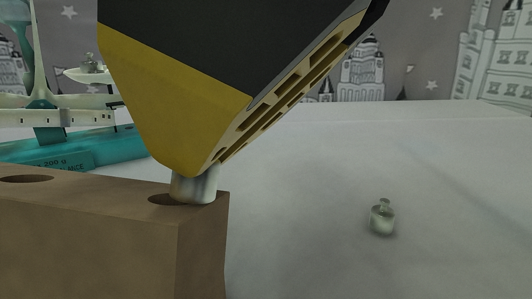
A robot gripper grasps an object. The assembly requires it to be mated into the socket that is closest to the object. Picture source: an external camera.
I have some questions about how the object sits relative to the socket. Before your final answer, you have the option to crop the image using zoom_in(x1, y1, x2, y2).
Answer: zoom_in(140, 120, 270, 250)
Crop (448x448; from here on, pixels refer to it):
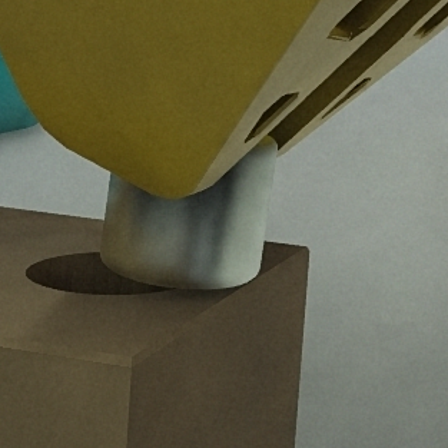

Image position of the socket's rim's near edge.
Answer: (110, 295)

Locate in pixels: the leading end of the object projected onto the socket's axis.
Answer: (115, 264)

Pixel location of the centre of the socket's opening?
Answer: (114, 271)

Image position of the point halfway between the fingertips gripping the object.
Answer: (155, 158)

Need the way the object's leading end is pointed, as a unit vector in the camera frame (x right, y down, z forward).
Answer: [-0.16, 0.98, 0.10]

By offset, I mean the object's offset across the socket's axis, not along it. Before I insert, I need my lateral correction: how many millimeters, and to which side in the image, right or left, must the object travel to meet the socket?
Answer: 5.8 mm, left

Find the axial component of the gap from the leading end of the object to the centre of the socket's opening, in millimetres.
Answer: 0.7

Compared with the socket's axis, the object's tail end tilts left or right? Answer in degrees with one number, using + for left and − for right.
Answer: -4

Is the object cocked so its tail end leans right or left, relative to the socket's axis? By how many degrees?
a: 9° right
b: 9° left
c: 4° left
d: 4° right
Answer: d

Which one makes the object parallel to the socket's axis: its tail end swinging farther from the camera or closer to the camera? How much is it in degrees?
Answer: 2° farther

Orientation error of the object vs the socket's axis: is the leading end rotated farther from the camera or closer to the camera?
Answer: farther

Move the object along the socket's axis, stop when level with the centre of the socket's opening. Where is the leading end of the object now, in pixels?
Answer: (179, 274)

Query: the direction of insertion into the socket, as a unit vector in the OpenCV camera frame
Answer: [-0.09, 0.99, 0.08]

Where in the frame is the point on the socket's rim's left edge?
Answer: (25, 270)

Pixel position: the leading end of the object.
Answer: (180, 266)
